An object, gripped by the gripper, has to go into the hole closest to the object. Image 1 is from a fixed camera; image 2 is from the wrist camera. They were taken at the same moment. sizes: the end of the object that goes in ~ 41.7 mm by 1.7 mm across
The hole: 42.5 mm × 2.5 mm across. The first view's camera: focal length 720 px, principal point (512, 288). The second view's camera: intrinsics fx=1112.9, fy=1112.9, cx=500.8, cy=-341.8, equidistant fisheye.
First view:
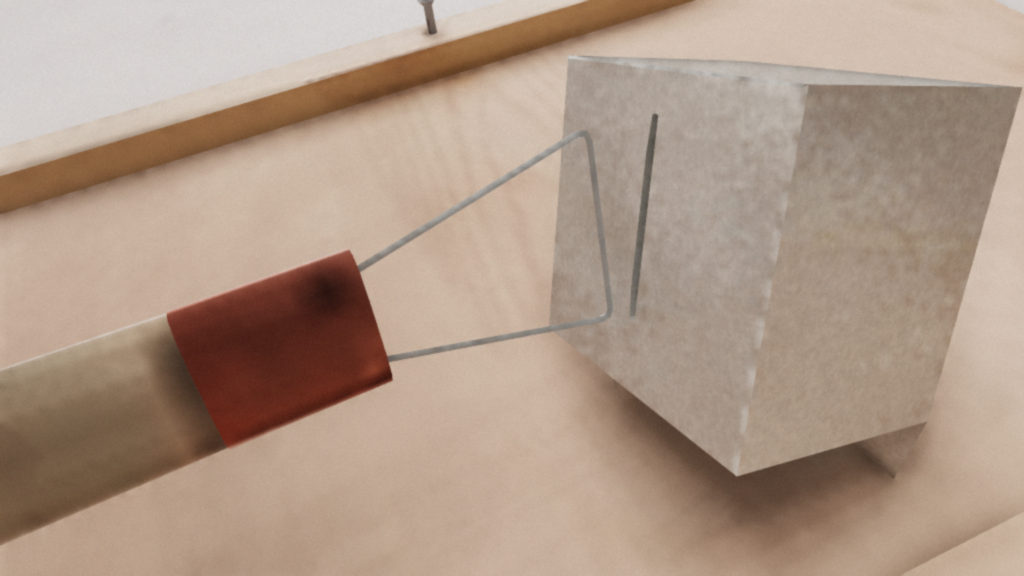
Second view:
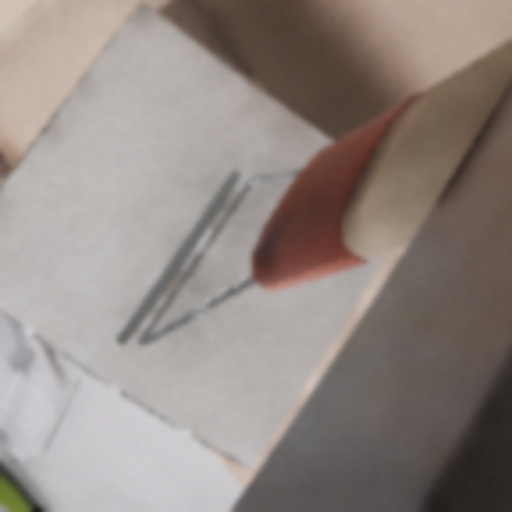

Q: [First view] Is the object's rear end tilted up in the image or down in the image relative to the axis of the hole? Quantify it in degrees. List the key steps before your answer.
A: Leading end at (603, 228)
50 mm back along its center line: (362, 319)
If it were straight, that would be at (352, 250)
The difference has a component of 70.8 px down in the image
At about 5.81 px/mm, that's 70.8 / 5.81 = 12.2 mm
Its rear end leans asin(12.2 / 50) = 14° that way, so its leading end points up in the image
Answer: Down, 14°

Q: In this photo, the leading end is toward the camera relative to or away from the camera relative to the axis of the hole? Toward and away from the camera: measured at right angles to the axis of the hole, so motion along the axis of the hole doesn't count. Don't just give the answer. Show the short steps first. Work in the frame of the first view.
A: Leading end at (603, 228), hole at (642, 221)
Gap along the axis ≈ 8.1 mm
Pushed straight in, it lands at (637, 225)
Its miss has a component of 4.6 px away from the camera
Scale that way ≈ 2.94 px/mm
Offset = 4.6 / 2.94 = 1.6 mm
Answer: Away

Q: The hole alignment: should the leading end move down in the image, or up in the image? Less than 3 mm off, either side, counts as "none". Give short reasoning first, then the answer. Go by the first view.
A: Leading end at (603, 228), hole at (642, 221)
Gap along the axis ≈ 8.1 mm
Pushed straight in, it lands at (637, 225)
Its miss has a component of 3.5 px down in the image
Scale that way ≈ 4.99 px/mm
Offset = 3.5 / 4.99 = 0.7 mm
Answer: none

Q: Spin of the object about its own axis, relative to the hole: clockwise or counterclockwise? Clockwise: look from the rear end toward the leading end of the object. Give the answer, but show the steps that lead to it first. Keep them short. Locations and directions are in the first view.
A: Across its leading end, its midline runs from (592, 129) to (613, 313)
Matched to the hole, that would run from (589, 128) to (616, 315)
So it's rolled about 3° clockwise
Answer: Clockwise

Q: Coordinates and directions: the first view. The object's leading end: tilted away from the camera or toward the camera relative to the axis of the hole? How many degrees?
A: Toward, 6°

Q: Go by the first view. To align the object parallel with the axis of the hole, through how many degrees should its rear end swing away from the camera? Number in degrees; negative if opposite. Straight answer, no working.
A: -6
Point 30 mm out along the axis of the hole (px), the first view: (506, 232)
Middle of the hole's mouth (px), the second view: (180, 258)
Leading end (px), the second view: (196, 260)
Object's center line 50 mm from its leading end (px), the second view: (304, 215)
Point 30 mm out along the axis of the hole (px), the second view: (208, 270)
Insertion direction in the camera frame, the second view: [-0.42, 0.43, 0.80]
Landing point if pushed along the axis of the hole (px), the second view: (189, 257)

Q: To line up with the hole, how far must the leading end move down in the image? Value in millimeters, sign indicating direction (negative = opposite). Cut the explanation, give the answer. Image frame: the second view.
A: 0.3
